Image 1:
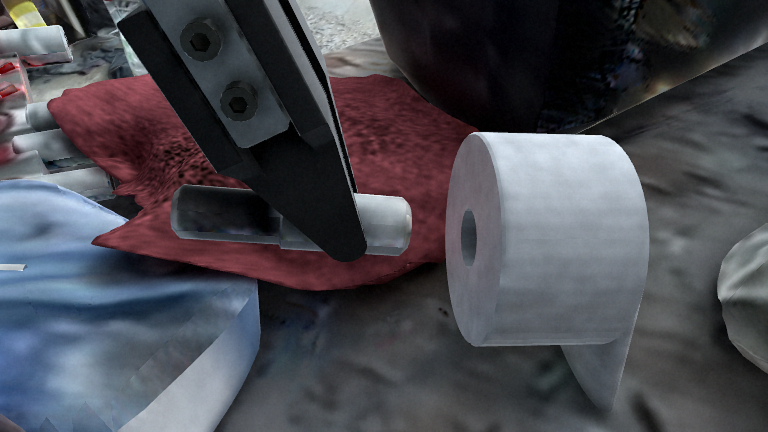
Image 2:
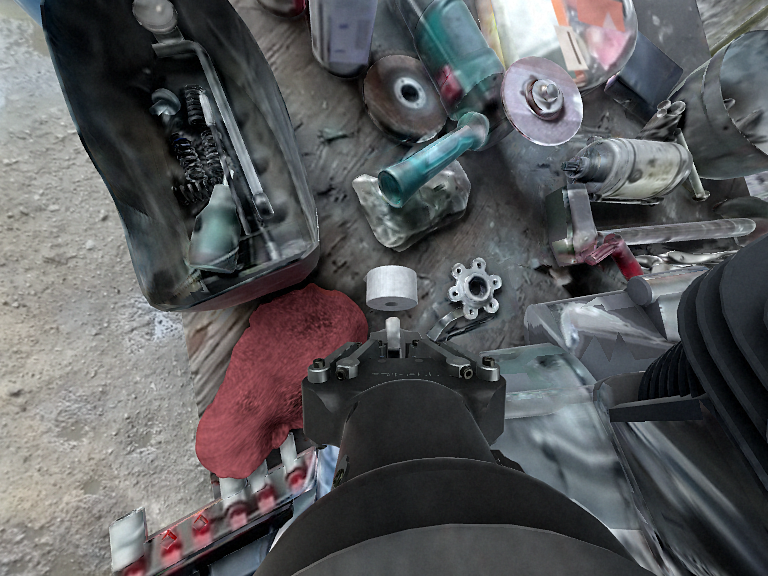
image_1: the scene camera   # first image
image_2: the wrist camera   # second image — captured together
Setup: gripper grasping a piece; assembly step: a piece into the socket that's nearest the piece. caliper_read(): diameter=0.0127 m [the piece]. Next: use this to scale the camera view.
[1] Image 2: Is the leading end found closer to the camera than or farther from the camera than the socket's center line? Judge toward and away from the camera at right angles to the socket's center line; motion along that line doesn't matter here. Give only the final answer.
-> closer
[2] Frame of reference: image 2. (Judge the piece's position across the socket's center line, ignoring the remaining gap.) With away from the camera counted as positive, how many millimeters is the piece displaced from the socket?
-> -3.3 mm
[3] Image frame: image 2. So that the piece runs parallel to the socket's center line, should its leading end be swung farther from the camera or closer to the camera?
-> closer
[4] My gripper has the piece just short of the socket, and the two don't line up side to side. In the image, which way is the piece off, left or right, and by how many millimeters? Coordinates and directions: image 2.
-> Right, 0.7 mm
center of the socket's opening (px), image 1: x=468, y=238
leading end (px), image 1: x=406, y=227
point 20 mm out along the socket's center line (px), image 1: x=380, y=238
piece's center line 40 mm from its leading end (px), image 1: x=219, y=214
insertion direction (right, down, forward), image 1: [0.99, 0.01, 0.11]
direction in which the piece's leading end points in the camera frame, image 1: [0.98, 0.07, 0.16]
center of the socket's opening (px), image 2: x=391, y=304
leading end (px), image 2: x=392, y=318
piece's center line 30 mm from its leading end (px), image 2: x=393, y=352
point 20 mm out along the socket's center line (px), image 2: x=392, y=325
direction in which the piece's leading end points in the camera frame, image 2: [-0.01, -0.91, 0.42]
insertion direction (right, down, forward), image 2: [0.00, -0.94, 0.35]
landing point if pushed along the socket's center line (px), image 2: x=392, y=303
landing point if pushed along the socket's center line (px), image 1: x=471, y=227
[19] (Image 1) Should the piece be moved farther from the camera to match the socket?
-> Yes
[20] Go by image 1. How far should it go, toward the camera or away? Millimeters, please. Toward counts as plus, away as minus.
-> -2.3 mm
